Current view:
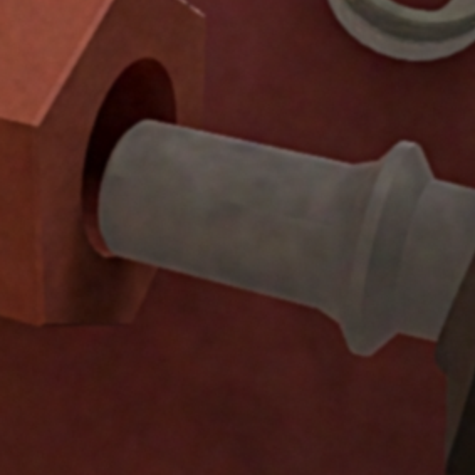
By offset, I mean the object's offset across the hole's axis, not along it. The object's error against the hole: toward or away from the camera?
Toward
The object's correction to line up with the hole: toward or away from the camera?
Away
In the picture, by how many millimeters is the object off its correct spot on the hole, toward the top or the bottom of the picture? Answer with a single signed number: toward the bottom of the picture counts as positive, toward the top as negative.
+3 mm
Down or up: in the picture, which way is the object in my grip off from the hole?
down
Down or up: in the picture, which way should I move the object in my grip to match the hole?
up
